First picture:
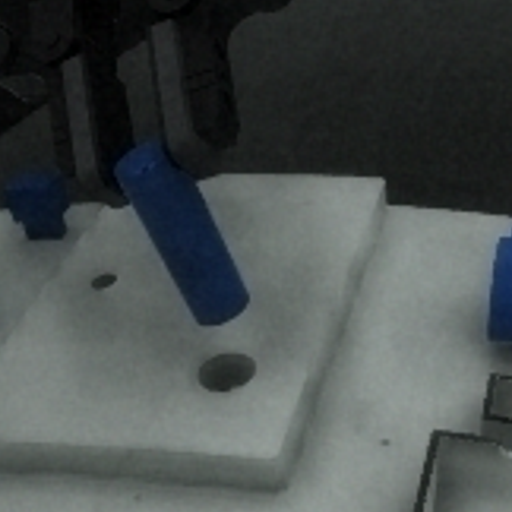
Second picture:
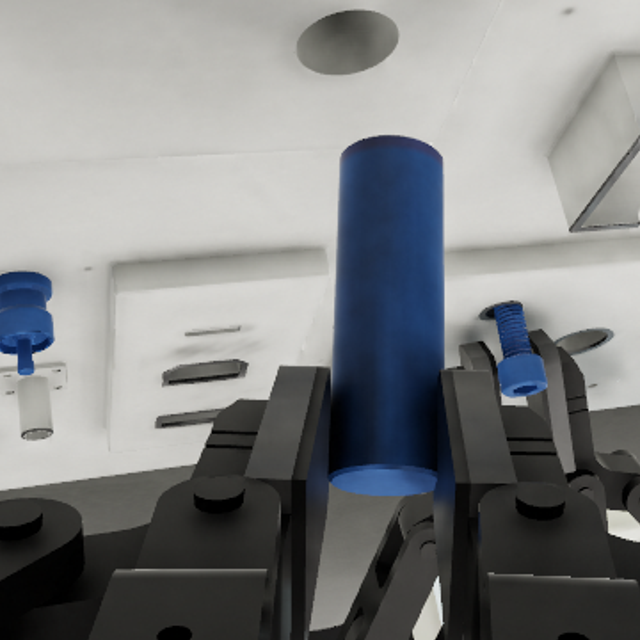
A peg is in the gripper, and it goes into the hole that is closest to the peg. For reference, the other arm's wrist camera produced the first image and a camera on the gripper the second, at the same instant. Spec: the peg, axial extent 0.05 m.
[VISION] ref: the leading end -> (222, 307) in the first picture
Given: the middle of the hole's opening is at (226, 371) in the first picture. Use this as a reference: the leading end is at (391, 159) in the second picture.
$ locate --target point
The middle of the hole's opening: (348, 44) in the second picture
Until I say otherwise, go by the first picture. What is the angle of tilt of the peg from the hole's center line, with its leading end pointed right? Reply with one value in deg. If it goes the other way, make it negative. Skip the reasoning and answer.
+13

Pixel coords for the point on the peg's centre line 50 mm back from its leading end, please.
(143, 156)

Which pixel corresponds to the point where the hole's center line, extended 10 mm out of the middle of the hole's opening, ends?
(220, 344)

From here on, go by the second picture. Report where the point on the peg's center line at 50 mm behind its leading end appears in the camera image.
(384, 481)

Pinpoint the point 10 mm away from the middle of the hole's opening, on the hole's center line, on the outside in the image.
(360, 95)

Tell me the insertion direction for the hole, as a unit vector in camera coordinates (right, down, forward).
[-0.22, -0.89, 0.40]

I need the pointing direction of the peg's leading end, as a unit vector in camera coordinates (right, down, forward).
[0.00, -0.92, 0.40]

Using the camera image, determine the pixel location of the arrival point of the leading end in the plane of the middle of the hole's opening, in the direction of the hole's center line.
(363, 41)

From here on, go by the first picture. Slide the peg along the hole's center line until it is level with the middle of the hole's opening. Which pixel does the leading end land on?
(235, 370)
